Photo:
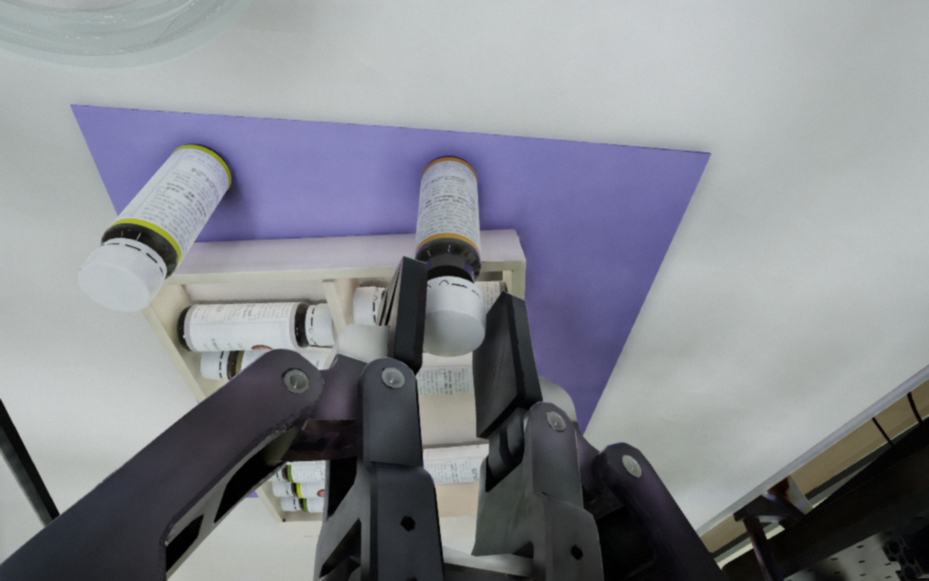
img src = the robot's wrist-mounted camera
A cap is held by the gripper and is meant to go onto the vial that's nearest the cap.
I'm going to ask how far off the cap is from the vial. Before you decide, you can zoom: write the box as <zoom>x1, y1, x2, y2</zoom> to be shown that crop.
<zoom>360, 160, 570, 370</zoom>
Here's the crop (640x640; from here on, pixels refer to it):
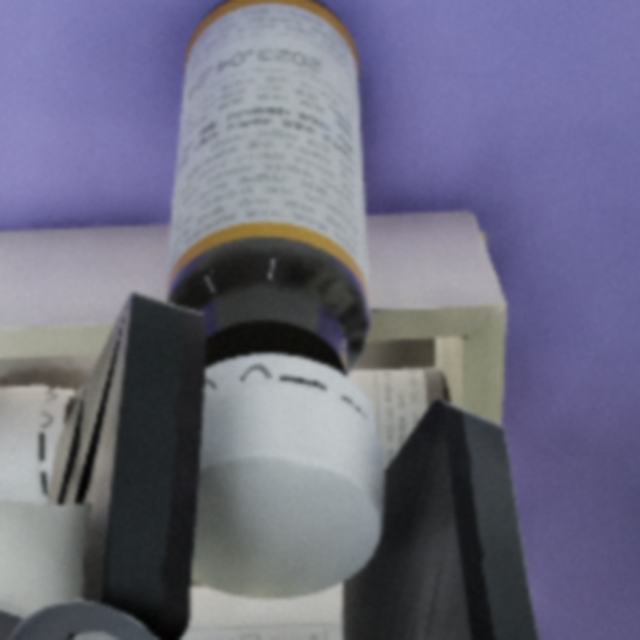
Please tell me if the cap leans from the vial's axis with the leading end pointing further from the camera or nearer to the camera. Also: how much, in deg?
3 deg nearer
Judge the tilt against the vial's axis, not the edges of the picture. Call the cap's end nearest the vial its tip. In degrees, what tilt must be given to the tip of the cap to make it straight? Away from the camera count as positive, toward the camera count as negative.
+3°
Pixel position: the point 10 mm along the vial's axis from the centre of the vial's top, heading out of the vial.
[263, 446]
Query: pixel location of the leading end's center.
[271, 427]
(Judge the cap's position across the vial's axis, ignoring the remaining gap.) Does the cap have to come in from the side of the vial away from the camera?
No
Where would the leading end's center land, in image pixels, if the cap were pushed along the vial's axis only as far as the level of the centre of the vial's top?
[272, 316]
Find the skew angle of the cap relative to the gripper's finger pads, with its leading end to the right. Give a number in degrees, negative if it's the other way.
-1
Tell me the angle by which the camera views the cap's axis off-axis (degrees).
47
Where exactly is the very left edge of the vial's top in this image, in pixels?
[182, 382]
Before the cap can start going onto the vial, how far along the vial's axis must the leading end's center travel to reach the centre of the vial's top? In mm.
17.3 mm
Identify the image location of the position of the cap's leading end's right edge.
[375, 430]
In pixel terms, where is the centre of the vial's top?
[265, 383]
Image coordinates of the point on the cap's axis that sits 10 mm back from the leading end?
[268, 504]
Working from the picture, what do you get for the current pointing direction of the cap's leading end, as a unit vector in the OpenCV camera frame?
[0.00, -0.72, 0.70]
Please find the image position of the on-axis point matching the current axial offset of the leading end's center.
[262, 495]
